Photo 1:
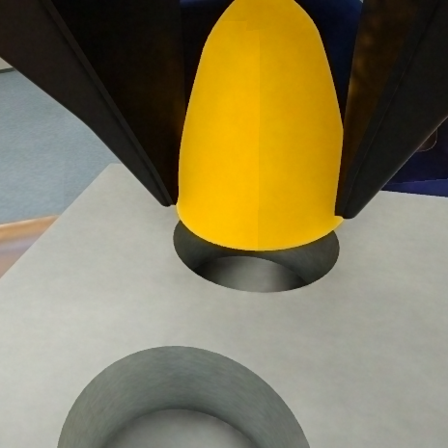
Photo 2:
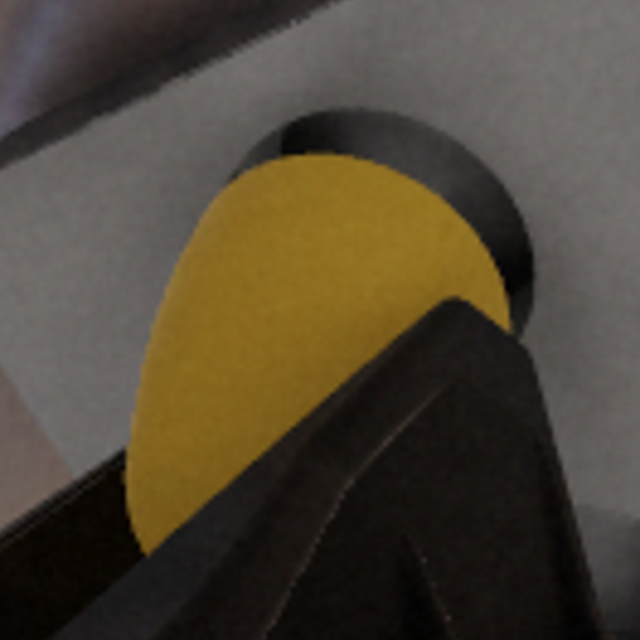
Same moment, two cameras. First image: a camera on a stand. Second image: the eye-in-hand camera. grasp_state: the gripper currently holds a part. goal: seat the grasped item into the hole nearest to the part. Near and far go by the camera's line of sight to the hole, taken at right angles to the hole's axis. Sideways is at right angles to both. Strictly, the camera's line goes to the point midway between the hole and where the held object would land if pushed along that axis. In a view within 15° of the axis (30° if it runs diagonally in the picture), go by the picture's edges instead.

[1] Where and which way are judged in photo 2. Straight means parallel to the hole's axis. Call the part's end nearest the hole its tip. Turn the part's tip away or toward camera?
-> away
